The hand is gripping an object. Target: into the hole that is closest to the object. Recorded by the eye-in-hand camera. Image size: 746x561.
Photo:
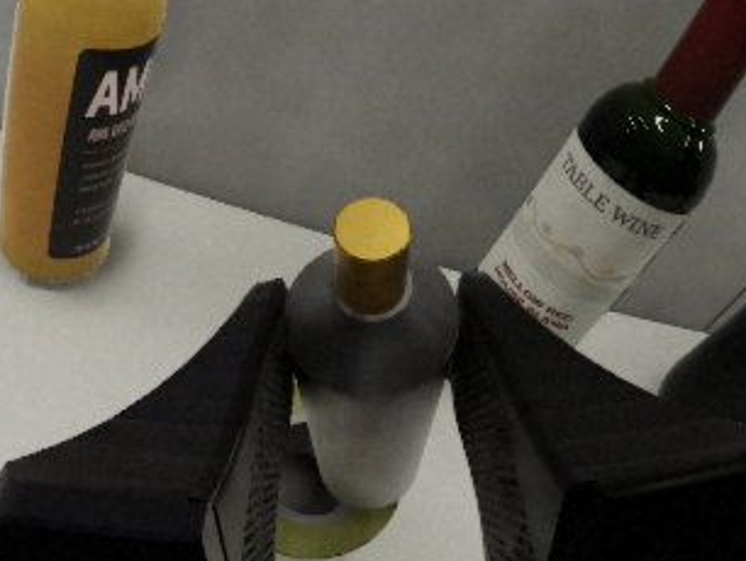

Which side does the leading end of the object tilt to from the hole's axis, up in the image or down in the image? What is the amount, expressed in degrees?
0 degrees
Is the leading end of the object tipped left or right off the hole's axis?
Right
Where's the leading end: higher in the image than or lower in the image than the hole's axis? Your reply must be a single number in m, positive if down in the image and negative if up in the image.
-0.001
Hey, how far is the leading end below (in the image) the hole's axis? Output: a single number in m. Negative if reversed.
-0.001
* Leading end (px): (368, 462)
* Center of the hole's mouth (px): (311, 467)
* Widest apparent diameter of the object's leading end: 99 px
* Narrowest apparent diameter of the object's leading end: 92 px
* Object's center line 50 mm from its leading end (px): (369, 409)
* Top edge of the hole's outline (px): (312, 421)
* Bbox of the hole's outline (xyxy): [261, 421, 360, 515]
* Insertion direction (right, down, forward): [-0.18, 0.67, 0.72]
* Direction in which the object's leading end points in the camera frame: [0.03, 0.68, 0.73]
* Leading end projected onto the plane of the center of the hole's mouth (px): (365, 466)
